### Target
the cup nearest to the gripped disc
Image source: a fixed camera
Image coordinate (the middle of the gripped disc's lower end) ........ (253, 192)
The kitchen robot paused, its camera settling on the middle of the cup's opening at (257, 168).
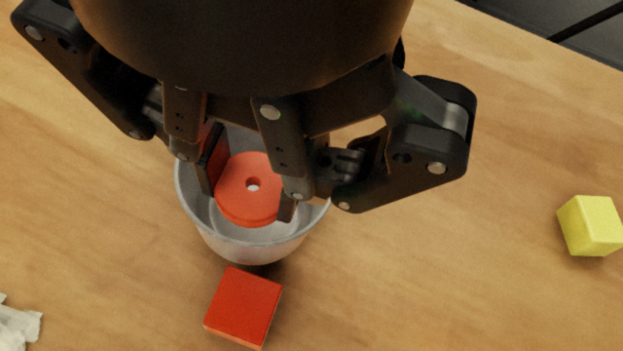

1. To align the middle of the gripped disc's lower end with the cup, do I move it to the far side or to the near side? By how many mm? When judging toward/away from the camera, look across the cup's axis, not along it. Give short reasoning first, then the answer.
Leading end at (253, 192), cup at (257, 168)
Gap along the axis ≈ 6.1 mm
Pushed straight in, it lands at (253, 198)
Its miss has a component of 29.6 px to the near side
Scale that way ≈ 1.7 px/mm
Offset = 29.6 / 1.7 = 17.4 mm
Final answer: far side, 17.4 mm
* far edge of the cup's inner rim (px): (262, 107)
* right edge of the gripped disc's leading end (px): (290, 194)
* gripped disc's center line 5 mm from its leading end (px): (253, 189)
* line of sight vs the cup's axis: 29 degrees
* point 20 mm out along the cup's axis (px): (259, 149)
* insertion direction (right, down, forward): [-0.15, 0.47, 0.87]
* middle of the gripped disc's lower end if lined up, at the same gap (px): (258, 163)
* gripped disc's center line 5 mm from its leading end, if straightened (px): (253, 188)
